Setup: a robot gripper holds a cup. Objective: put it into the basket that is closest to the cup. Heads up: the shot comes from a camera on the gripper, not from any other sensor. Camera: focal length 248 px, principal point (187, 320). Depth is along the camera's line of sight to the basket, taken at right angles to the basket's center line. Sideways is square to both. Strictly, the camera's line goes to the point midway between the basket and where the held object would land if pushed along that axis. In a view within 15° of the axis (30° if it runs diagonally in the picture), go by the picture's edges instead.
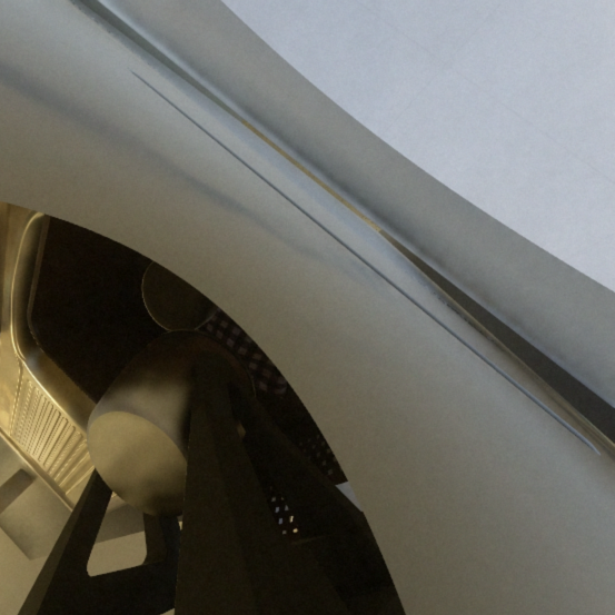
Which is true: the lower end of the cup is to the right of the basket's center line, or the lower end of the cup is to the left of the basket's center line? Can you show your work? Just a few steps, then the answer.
Leading end at (192, 387), basket at (193, 378)
Gap along the axis ≈ 6.0 mm
Pushed straight in, it lands at (197, 380)
Its miss has a component of 5.1 px to the right
Scale that way ≈ 1.84 px/mm
Offset = 5.1 / 1.84 = 2.8 mm
Answer: Right
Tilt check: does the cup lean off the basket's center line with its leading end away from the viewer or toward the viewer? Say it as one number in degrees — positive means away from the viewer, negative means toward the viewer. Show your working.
If it were straight, the cup would be seen about 48° from end-on
It's seen about 38° from end-on
Its rear end leans 48 - 38 = 10° toward the viewer, so its leading end points away from the viewer
Answer: 10
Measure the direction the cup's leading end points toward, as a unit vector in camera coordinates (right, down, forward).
[0.39, -0.28, 0.88]
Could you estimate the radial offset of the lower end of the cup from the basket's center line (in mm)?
3.0 mm
